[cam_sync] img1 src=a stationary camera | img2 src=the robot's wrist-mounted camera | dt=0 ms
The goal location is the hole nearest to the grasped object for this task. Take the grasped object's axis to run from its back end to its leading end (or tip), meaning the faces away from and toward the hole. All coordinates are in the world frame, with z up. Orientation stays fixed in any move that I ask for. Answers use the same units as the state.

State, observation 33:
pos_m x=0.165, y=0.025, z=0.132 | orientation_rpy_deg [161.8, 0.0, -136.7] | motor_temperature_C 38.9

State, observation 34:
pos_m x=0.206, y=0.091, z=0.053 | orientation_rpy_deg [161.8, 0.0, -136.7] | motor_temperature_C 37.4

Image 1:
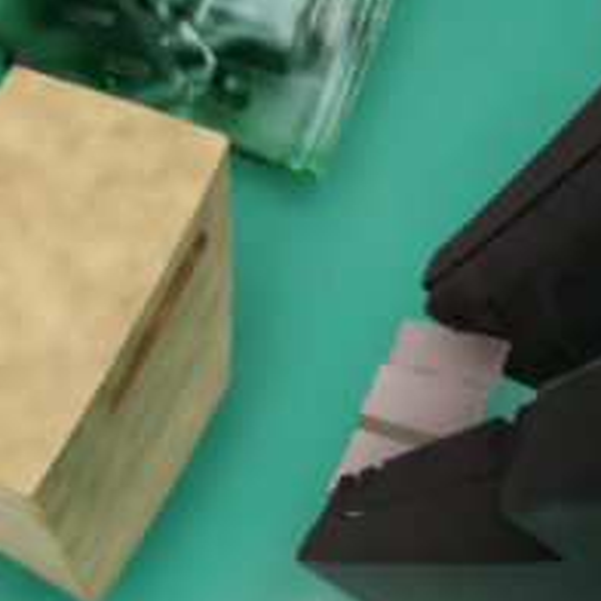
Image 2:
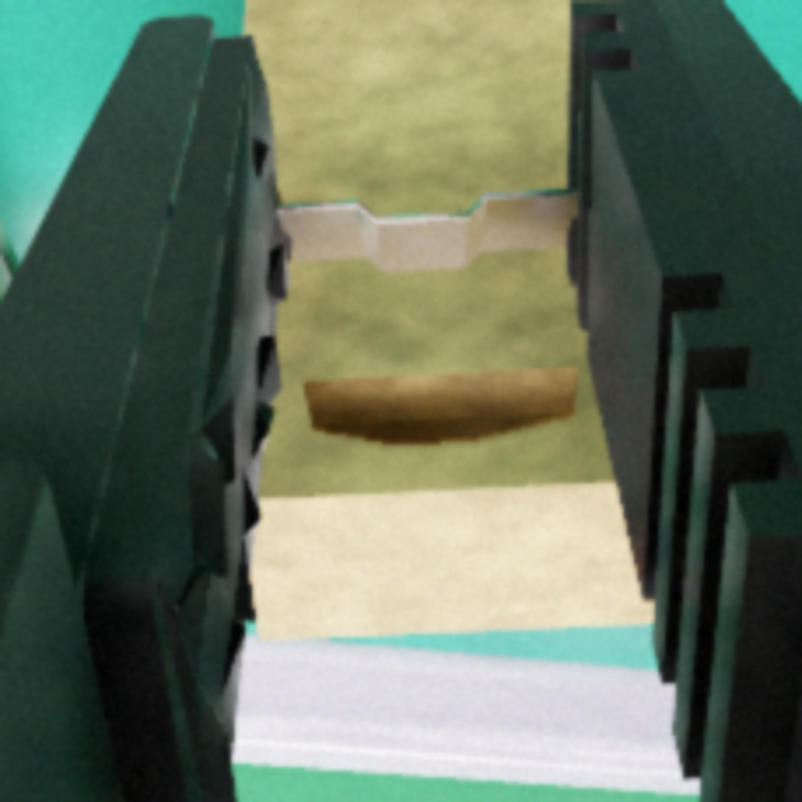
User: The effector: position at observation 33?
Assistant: x=0.165, y=0.025, z=0.132
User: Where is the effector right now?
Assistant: x=0.206, y=0.091, z=0.053
